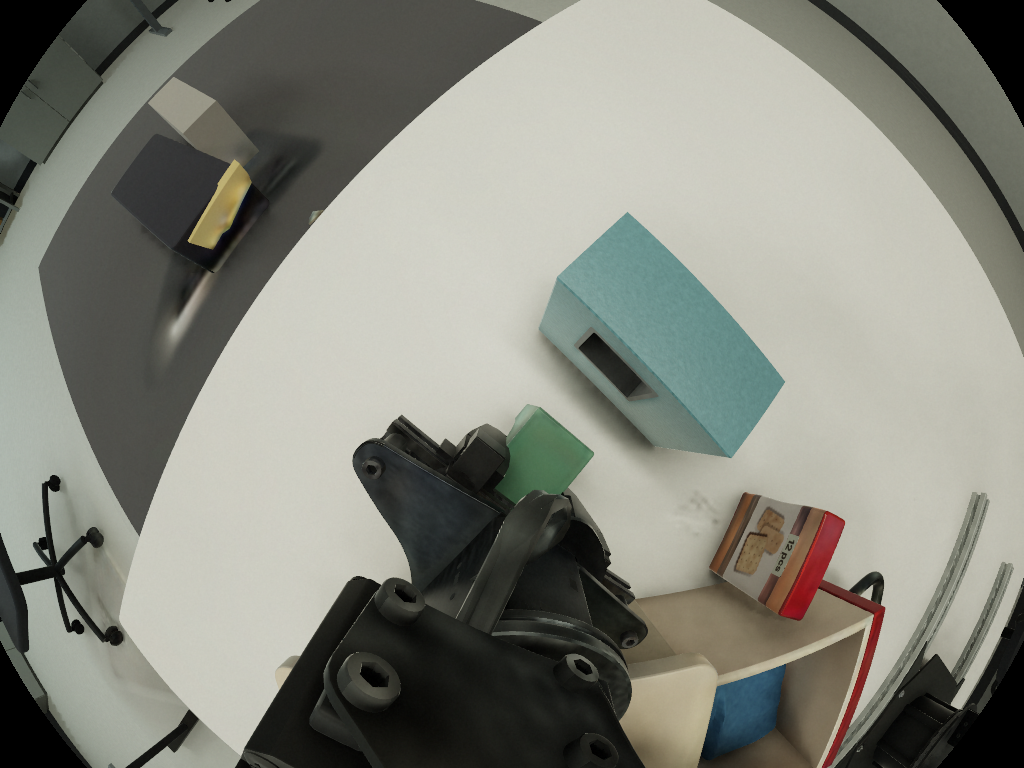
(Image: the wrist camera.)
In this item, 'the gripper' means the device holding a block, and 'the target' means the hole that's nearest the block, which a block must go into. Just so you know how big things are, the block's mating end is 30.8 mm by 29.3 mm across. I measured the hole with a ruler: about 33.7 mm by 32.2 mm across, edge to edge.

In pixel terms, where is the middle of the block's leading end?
(559, 426)

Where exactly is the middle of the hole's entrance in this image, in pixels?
(612, 368)

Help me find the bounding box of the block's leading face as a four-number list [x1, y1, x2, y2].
[527, 402, 596, 453]

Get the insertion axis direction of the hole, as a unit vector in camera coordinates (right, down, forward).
[0.71, -0.70, 0.08]

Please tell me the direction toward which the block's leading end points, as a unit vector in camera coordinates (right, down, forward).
[0.64, -0.77, 0.08]

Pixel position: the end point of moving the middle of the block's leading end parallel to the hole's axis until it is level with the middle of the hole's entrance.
(612, 371)

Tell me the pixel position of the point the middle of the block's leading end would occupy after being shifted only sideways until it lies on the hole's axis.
(558, 424)

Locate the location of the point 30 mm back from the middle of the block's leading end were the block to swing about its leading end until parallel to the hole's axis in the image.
(508, 478)

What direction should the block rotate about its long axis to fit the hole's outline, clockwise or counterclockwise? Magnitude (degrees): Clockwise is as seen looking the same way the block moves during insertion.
counterclockwise, 7°

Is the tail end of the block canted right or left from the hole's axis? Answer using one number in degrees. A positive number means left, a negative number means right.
-5

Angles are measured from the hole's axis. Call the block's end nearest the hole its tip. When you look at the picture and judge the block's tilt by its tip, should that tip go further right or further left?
The tip should go further right.

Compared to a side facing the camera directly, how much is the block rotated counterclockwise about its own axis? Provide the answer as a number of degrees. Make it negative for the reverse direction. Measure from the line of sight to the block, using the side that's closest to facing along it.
-14

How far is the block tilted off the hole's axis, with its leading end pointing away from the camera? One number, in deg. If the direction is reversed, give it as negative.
-1

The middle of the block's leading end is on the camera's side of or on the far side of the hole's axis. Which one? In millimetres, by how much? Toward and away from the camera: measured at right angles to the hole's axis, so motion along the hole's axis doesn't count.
far side, 4 mm
